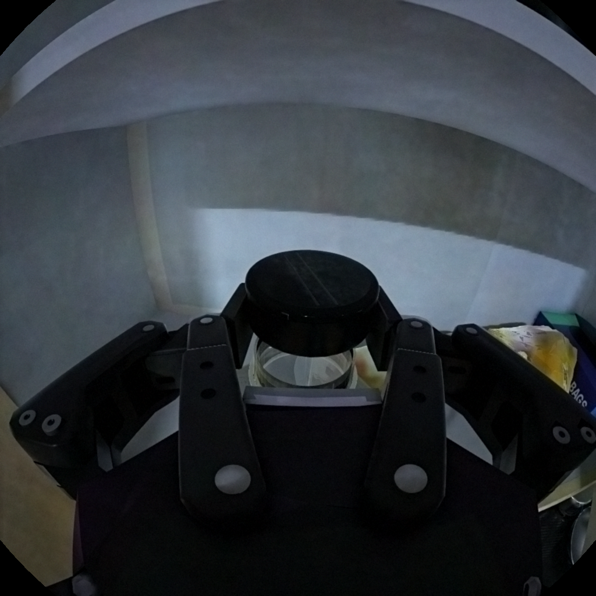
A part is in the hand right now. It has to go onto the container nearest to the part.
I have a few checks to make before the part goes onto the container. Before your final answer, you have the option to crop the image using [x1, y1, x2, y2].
[220, 210, 440, 430]
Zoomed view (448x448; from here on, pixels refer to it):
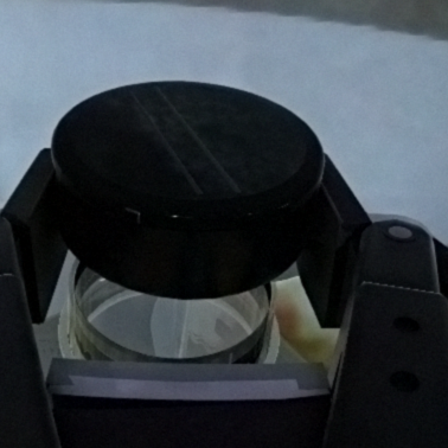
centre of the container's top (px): (173, 280)
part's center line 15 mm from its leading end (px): (187, 151)
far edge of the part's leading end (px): (188, 148)
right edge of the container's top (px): (278, 287)
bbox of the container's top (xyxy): [67, 216, 278, 364]
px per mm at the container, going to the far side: 3.0
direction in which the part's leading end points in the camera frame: [-0.04, 0.84, 0.55]
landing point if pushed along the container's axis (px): (178, 268)
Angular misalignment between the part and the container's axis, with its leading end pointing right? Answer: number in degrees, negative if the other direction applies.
0
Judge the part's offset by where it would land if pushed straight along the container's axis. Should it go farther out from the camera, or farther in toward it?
Farther in toward the camera, 4.1 mm.
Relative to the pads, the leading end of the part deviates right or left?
left
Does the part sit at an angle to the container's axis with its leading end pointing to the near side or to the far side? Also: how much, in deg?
0°
